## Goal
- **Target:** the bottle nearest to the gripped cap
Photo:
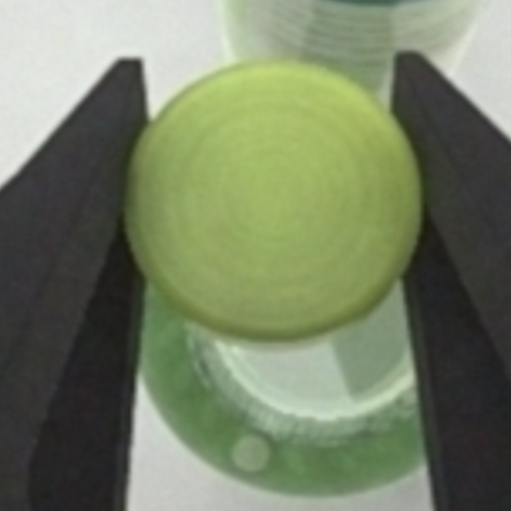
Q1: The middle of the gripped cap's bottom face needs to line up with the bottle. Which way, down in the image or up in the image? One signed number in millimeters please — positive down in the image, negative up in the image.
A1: 9
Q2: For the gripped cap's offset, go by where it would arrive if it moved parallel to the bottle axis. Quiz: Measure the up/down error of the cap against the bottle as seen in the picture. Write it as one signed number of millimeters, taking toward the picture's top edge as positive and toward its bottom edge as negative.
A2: +9 mm
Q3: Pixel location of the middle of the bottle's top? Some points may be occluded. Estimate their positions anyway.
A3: [328, 304]
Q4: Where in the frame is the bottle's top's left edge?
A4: [220, 305]
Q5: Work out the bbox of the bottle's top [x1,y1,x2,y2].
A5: [220, 203, 434, 406]
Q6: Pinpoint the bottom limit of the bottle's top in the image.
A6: [330, 407]
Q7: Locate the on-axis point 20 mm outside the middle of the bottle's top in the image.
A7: [338, 292]
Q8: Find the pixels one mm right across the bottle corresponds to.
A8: 8.4
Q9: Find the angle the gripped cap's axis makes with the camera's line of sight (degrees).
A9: 11
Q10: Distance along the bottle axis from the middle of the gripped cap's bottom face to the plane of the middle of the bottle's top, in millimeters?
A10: Can't tell exactly from nearly end-on: probably 5 to 19 mm. A side view would settle it.
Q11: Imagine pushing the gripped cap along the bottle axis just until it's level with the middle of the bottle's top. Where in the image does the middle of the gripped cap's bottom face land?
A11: [274, 233]
